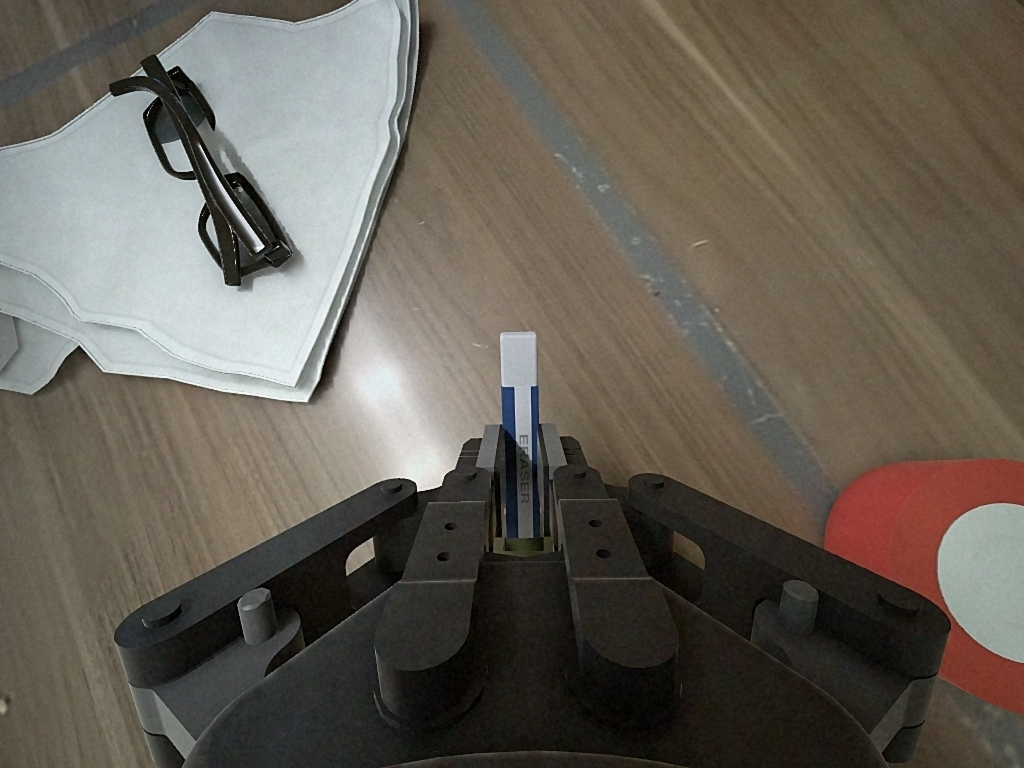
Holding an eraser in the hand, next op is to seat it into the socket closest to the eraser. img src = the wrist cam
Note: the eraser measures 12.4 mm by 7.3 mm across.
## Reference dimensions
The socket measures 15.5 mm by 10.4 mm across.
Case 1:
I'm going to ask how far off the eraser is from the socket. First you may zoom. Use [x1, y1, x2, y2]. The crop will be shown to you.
[440, 420, 620, 600]
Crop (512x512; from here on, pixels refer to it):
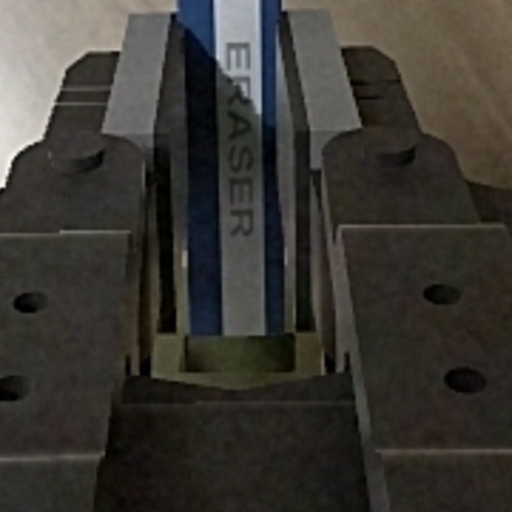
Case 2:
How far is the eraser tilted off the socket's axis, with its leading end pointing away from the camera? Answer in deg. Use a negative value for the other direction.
7
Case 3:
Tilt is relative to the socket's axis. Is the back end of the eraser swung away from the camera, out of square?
No
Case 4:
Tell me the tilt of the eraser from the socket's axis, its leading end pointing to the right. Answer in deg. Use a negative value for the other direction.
-1
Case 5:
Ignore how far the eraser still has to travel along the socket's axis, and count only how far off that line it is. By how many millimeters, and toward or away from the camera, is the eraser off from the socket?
4.8 mm toward the camera.
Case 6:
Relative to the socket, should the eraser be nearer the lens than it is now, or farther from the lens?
Farther
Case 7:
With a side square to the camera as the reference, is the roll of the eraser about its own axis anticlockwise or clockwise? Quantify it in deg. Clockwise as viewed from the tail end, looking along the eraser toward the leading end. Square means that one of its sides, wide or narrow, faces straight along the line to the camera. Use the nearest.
1 degree anticlockwise
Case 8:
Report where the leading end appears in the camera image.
(236, 321)
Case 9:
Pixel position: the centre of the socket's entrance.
(237, 352)
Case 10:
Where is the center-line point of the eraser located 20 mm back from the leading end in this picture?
(233, 183)
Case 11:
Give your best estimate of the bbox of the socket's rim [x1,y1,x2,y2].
[177, 332, 295, 373]
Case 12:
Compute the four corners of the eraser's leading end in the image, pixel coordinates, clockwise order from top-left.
(189, 306), (282, 303), (285, 337), (189, 339)
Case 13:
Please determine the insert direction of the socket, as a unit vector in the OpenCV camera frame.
[0.04, 0.99, 0.16]
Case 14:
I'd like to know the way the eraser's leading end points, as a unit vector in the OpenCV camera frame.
[0.03, 0.96, 0.27]
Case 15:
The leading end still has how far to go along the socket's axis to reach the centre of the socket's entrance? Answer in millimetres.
7.0 mm
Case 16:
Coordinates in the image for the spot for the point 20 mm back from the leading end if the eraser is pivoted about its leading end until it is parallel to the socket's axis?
(230, 175)
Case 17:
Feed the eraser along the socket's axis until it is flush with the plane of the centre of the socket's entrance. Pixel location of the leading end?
(238, 370)
